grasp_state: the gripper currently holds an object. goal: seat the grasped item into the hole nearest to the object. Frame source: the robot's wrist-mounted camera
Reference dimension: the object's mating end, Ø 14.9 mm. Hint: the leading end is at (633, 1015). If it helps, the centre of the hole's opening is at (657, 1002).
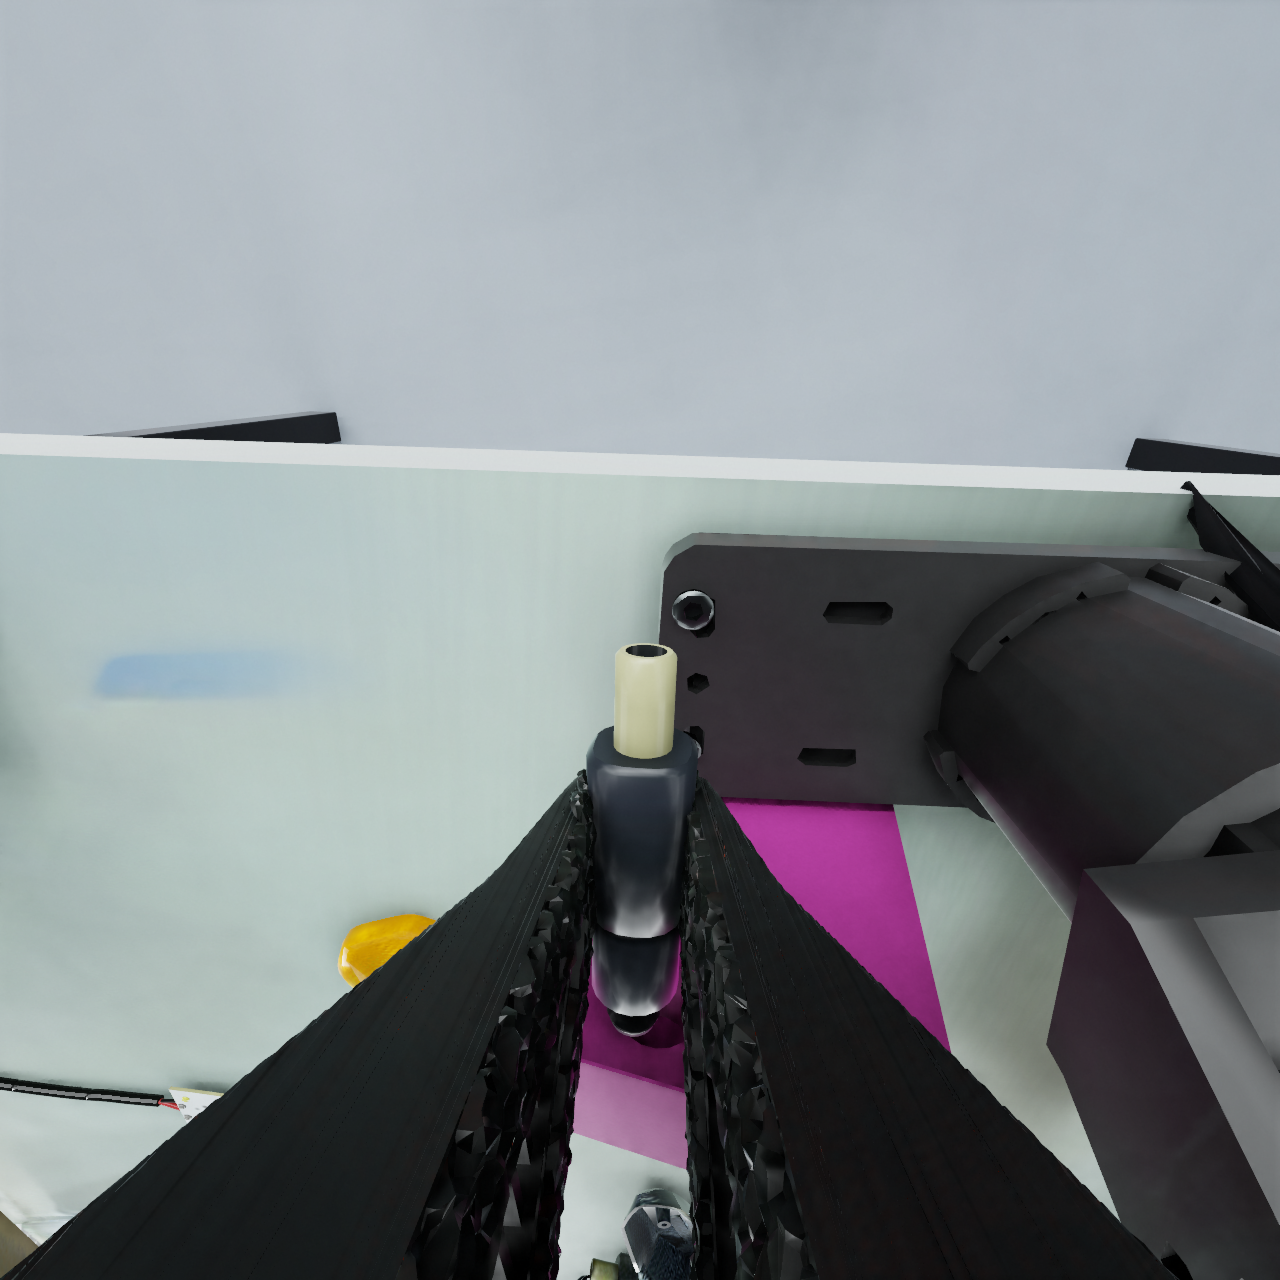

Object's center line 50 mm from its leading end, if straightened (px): (646, 792)
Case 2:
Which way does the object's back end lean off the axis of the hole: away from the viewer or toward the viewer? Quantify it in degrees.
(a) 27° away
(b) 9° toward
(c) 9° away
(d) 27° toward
c
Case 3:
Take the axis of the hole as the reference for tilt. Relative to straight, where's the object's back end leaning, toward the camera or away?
It's leaning away from the camera.
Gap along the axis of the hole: 2.7 mm
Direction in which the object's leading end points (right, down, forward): [-0.03, 0.96, 0.27]
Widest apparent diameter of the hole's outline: 88 px
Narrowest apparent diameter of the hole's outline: 83 px
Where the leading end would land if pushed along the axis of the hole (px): (632, 1025)
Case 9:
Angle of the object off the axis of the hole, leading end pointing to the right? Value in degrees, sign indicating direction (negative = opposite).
1
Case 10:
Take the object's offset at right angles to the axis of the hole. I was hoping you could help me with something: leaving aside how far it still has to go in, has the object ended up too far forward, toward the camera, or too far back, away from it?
forward
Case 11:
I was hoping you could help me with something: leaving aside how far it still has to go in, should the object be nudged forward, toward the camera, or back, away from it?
back
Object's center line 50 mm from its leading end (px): (642, 760)
